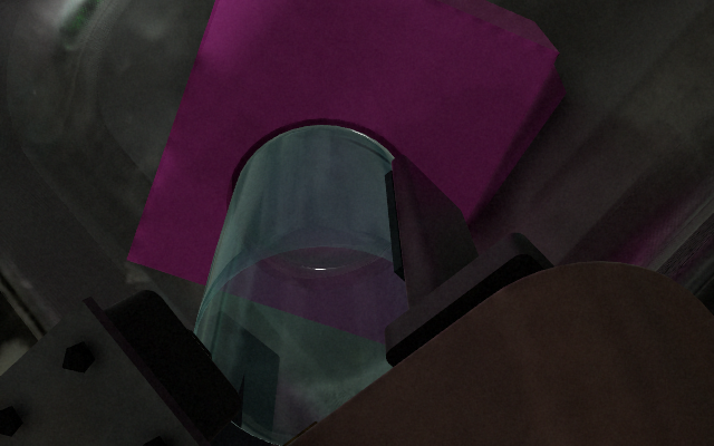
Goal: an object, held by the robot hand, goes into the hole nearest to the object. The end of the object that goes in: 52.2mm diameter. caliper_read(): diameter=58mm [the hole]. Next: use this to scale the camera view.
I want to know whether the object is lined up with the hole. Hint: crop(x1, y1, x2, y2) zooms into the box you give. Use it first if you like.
crop(120, 6, 560, 446)
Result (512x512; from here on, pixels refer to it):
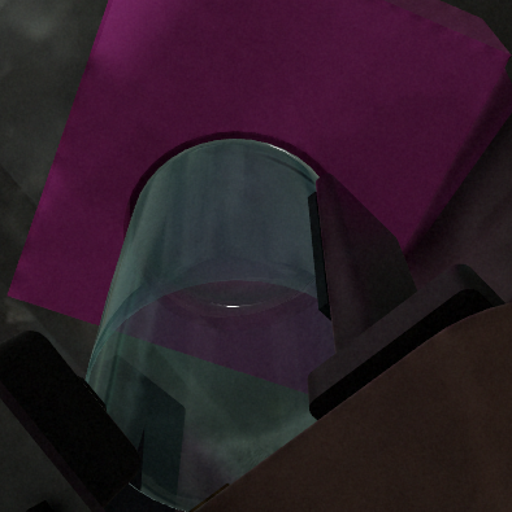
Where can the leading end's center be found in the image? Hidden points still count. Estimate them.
[235, 229]
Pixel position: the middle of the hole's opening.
[236, 236]
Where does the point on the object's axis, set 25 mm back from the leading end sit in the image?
[236, 280]
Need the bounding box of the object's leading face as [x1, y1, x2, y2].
[135, 136, 335, 313]
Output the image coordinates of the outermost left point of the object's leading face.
[135, 228]
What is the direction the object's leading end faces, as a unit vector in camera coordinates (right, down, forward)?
[-0.04, -0.49, 0.87]
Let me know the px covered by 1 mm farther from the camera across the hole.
3.4
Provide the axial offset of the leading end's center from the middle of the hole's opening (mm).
6.6
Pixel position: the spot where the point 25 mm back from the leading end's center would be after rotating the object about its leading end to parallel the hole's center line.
[234, 280]
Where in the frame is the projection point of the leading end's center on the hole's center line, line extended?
[236, 248]
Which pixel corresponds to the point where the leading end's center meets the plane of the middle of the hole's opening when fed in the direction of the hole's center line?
[235, 217]
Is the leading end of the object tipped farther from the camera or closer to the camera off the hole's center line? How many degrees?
0.2° closer
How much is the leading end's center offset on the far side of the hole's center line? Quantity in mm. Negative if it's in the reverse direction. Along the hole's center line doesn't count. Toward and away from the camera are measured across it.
-5.5
